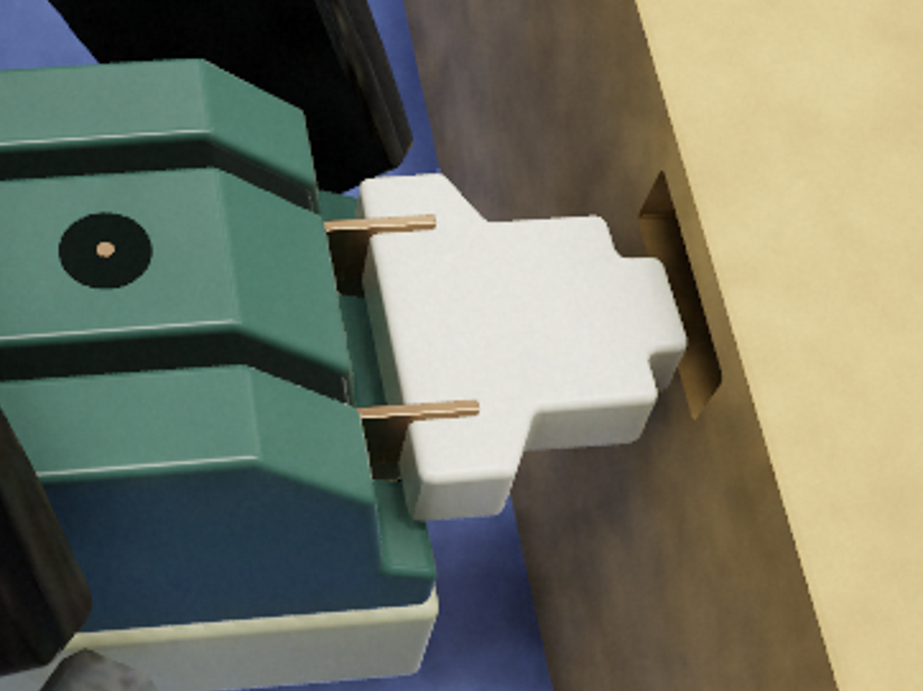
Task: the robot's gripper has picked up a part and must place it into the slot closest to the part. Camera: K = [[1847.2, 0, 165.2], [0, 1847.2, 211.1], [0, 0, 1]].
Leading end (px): (666,323)
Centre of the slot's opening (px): (678,293)
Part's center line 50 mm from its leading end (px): (114,362)
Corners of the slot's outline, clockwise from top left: (662,166), (723,379), (693,422), (636,217)
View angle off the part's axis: 71°
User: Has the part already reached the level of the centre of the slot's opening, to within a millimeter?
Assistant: Yes
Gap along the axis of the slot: 0.6 mm
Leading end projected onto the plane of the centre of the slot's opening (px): (672,323)
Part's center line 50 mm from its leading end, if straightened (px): (115,371)
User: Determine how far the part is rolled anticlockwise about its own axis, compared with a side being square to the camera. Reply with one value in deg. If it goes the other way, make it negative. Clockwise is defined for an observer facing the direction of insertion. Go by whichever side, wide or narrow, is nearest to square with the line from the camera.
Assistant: 32
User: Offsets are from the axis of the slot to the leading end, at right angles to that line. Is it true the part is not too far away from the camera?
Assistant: No
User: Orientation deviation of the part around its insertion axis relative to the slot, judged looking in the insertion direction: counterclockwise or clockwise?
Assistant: counterclockwise
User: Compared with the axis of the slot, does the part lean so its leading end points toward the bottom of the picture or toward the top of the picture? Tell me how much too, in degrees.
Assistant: Down, 1°
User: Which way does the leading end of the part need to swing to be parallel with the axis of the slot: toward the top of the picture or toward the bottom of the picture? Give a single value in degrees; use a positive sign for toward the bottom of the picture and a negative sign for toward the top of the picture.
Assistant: -1
